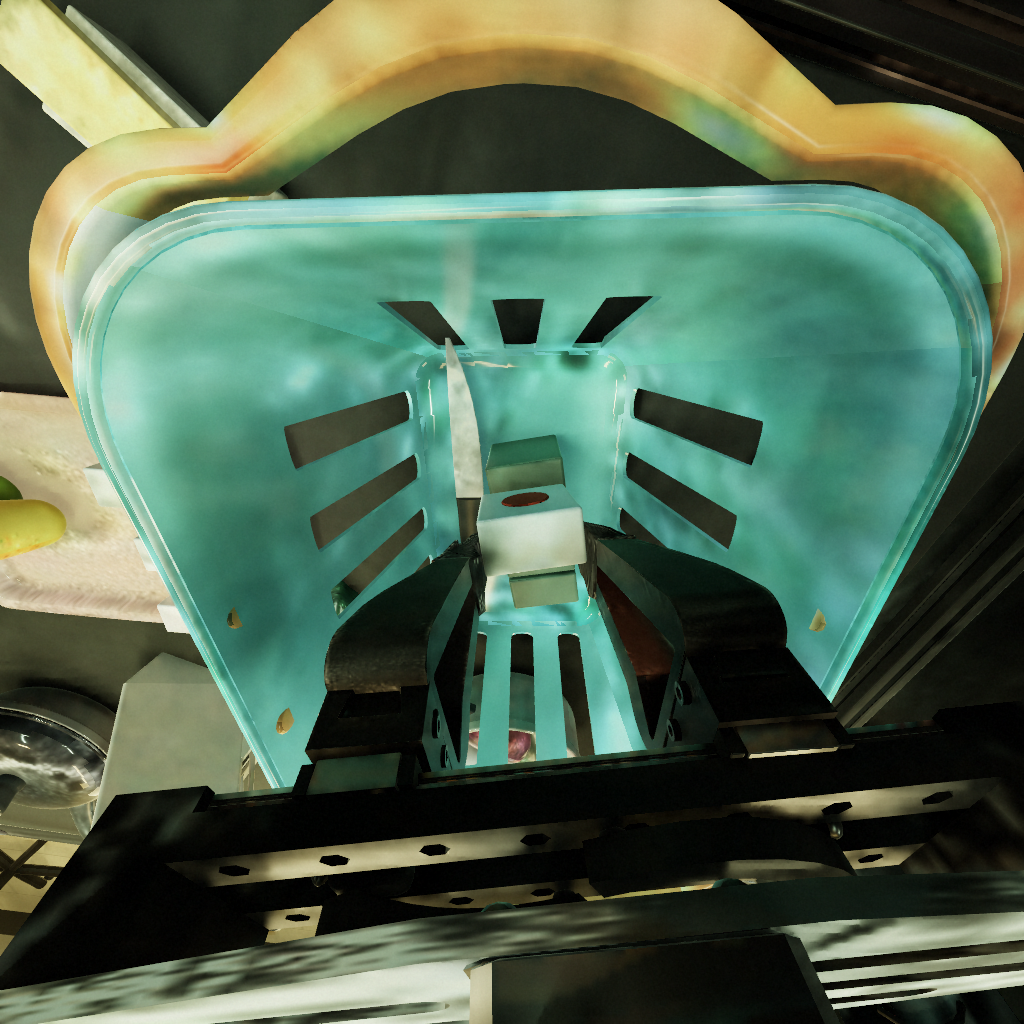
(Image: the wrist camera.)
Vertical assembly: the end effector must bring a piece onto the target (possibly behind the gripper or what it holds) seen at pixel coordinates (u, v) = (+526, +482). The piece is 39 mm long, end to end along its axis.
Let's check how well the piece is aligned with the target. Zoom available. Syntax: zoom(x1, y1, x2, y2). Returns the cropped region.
zoom(400, 390, 630, 620)
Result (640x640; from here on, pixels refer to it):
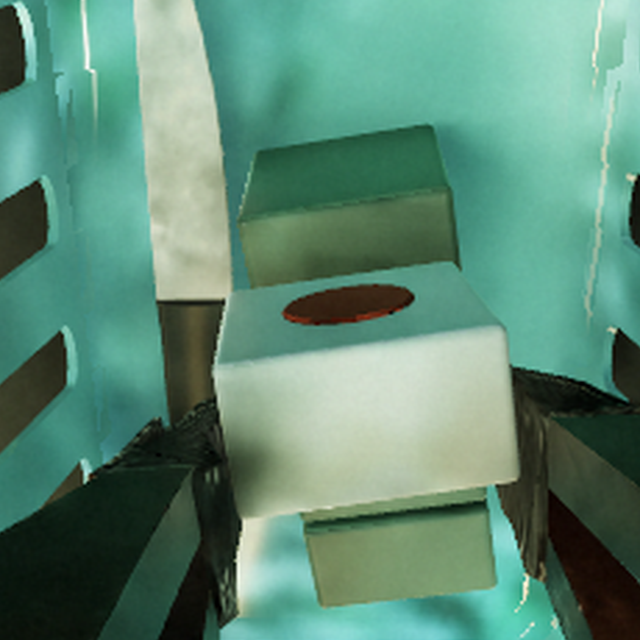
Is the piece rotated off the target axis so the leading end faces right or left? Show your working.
Leading end at (348, 338)
30 mm back along its center line: (363, 401)
If it were straight, that would be at (349, 442)
The difference has a component of 15.0 px right
At about 7.78 px/mm, that's 15.0 / 7.78 = 1.9 mm
Its rear end leans asin(1.9 / 30) = 4° that way, so its leading end points left
Answer: Left
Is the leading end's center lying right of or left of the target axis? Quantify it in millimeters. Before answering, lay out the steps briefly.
Leading end at (348, 338), target at (351, 258)
Gap along the axis ≈ 16.6 mm
Pushed straight on, it lands at (347, 294)
Its miss has a component of 4.5 px left
Scale that way ≈ 5.98 px/mm
Offset = 4.5 / 5.98 = 0.8 mm
Answer: 0.8 mm left
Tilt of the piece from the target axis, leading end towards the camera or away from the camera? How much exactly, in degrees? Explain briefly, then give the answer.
If it were straight, the piece would be seen about 27° from end-on
It's seen about 16° from end-on
Its rear end leans 27 - 16 = 11° towards the camera, so its leading end points away from the camera
Answer: 11° away
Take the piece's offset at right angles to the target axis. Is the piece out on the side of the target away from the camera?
Yes
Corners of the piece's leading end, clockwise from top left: (225, 291), (454, 258), (467, 384), (246, 415)
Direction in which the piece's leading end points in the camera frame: [-0.03, -0.27, 0.96]
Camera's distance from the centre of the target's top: 17.7 cm
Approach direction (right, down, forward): [0.03, -0.45, 0.89]
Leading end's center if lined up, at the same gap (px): (352, 299)
